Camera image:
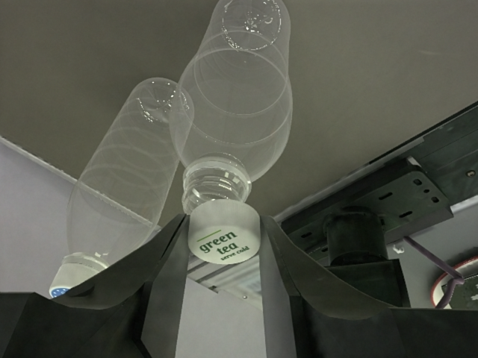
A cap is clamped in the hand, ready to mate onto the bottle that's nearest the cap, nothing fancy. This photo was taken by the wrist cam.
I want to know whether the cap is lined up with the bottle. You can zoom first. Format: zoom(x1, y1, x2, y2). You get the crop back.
zoom(150, 150, 300, 300)
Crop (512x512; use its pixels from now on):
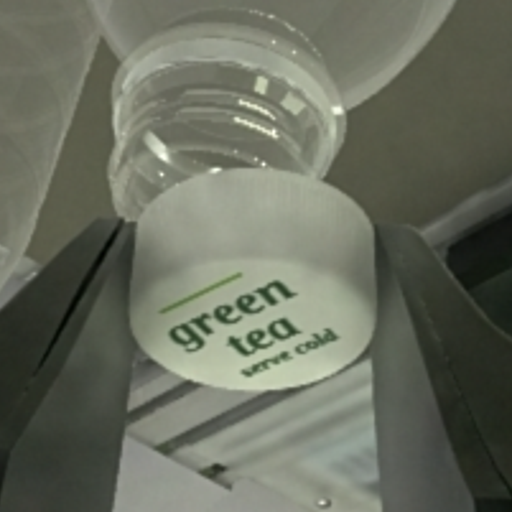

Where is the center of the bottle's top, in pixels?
(207, 209)

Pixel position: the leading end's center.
(255, 245)

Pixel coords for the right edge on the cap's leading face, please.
(373, 257)

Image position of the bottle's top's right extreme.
(304, 228)

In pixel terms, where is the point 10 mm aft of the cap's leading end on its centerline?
(252, 312)

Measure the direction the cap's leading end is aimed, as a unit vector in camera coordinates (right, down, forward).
[0.00, -0.72, 0.70]

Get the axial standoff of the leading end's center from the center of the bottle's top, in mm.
3.1 mm

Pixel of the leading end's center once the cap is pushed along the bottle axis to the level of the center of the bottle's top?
(258, 226)

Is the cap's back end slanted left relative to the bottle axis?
No

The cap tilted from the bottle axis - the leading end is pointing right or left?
Left

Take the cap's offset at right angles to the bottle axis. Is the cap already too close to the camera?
No

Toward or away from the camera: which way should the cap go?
Toward the camera
